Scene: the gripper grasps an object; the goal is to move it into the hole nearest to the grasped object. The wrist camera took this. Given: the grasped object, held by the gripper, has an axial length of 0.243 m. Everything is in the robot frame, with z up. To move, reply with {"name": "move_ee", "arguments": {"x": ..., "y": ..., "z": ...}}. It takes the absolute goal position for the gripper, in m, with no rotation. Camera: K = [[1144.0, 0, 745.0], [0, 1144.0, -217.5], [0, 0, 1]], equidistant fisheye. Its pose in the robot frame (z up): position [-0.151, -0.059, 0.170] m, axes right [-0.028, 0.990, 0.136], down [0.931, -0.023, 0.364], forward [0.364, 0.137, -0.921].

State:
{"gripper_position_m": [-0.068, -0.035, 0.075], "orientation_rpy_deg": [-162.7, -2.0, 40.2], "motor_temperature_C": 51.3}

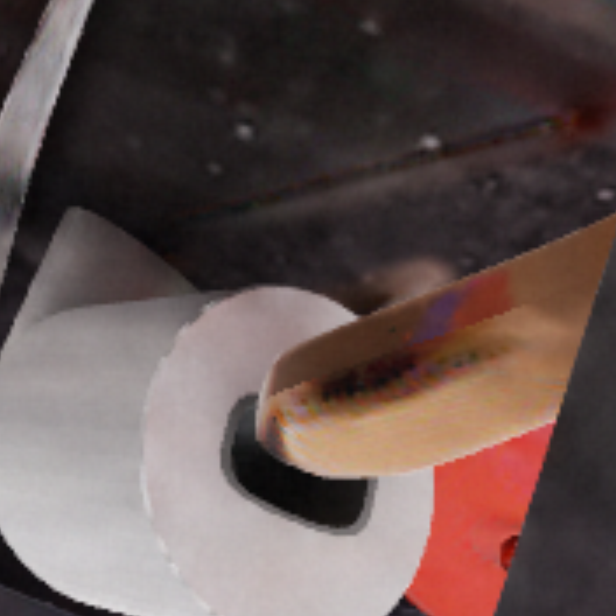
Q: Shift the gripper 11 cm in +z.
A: {"name": "move_ee", "arguments": {"x": -0.068, "y": -0.035, "z": 0.185}}
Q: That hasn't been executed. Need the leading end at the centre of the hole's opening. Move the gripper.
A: {"name": "move_ee", "arguments": {"x": -0.055, "y": -0.038, "z": 0.073}}
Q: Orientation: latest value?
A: [-162.7, -2.0, 40.2]
